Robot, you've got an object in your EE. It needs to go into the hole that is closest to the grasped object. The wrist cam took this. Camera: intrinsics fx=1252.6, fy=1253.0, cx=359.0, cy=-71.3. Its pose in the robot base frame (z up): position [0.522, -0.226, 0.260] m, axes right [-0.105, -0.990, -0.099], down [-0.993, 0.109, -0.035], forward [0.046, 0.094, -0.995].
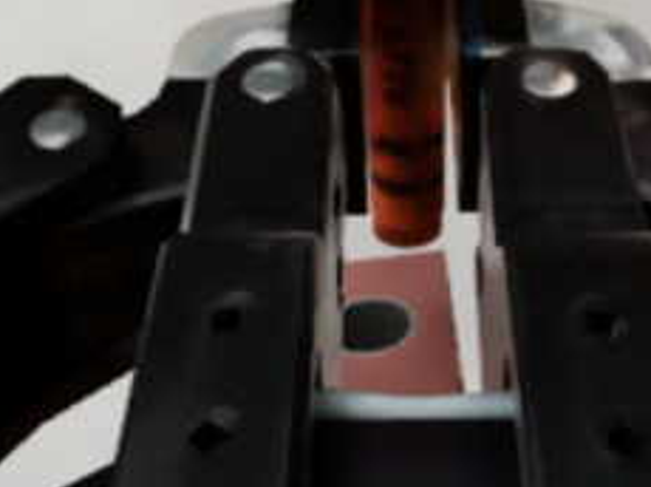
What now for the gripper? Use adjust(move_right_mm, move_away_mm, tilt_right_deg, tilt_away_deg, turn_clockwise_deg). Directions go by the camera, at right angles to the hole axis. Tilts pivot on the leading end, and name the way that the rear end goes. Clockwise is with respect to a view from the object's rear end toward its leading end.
adjust(-7.7, 3.4, -7, 1, 0)
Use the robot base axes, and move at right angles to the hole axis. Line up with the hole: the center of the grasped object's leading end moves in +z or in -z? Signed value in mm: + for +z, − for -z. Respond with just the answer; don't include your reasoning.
-2
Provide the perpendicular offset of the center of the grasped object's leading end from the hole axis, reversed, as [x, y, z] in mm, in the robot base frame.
[1.1, 8.0, -2.1]
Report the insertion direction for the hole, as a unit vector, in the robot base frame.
[-0.88, 0.00, -0.48]
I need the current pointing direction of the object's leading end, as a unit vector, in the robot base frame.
[-0.87, 0.12, -0.48]
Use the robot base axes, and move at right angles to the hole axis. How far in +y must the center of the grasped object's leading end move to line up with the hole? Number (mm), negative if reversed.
8
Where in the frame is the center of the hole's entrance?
(369, 325)
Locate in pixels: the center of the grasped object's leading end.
(407, 231)
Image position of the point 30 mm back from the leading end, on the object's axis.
(407, 46)
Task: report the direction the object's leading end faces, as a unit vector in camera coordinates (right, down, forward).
[0.02, 0.89, 0.45]
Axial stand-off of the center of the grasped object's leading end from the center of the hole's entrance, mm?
19 mm
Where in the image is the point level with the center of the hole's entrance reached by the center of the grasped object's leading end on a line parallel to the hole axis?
(423, 333)
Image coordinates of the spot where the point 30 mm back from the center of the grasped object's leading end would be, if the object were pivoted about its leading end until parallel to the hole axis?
(378, 47)
